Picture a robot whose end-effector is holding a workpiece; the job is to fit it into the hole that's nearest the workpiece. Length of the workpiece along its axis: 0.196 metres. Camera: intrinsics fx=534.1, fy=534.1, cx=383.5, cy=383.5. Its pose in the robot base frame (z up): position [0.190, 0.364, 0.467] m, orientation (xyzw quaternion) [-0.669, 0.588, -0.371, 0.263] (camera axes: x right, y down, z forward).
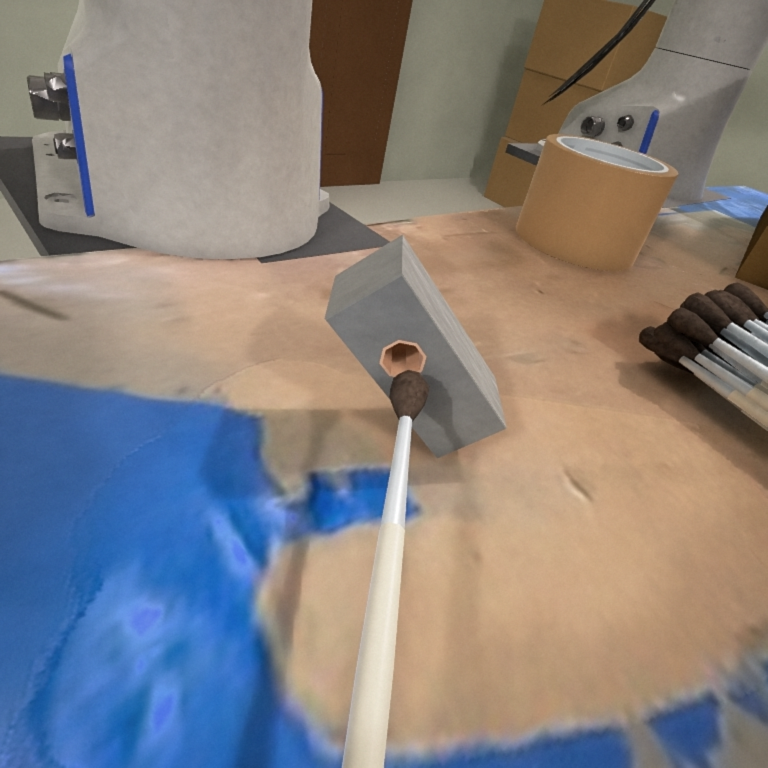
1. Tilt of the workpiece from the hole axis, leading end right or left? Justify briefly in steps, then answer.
Leading end at [410, 377]
50 mm back along its center line: [395, 503]
If it were straight, that would be at [412, 496]
The difference has a component of 16.8 px left
At about 4.04 px/mm, that's 16.8 / 4.04 = 4.2 mm
Its rear end leans asin(4.2 / 50) = 5° that way, so its leading end points right
So: right
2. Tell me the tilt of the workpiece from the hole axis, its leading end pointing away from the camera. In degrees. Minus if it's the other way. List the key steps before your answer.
Leading end at [410, 377]
50 mm back along its center line: [395, 503]
If it were straight, that would be at [412, 496]
The difference has a component of 7.7 px away from the camera
At about 2.74 px/mm, that's 7.7 / 2.74 = 2.8 mm
Its rear end leans asin(2.8 / 50) = 3° that way, so its leading end points toward the camera
So: -3
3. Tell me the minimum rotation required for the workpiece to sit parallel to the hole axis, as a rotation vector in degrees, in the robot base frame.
[0, 4, 4]
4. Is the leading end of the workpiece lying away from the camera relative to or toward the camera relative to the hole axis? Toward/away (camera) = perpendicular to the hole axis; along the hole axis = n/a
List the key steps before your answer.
Leading end at [410, 377], hole at [402, 360]
Gap along the axis ≈ 7.6 mm
Pushed straight in, it lands at [410, 364]
Its miss has a component of 4.5 px away from the camera
Scale that way ≈ 2.5 px/mm
Offset = 4.5 / 2.5 = 1.8 mm
So: away
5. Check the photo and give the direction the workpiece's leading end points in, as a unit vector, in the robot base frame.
[0.99, -0.07, 0.07]
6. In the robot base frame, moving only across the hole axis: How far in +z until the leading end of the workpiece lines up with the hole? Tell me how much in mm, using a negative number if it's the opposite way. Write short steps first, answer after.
Move right ≈ -2.6 mm, along [0.00, -0.98, 0.21]
Move away from the camera ≈ -1.8 mm, along [0.00, -0.21, -0.98]
z: -2.6 × 0.21 + -1.8 × -0.98 = 1.2 mm
So: 1.2
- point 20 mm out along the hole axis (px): [402, 396]
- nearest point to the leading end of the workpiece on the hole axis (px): [402, 373]
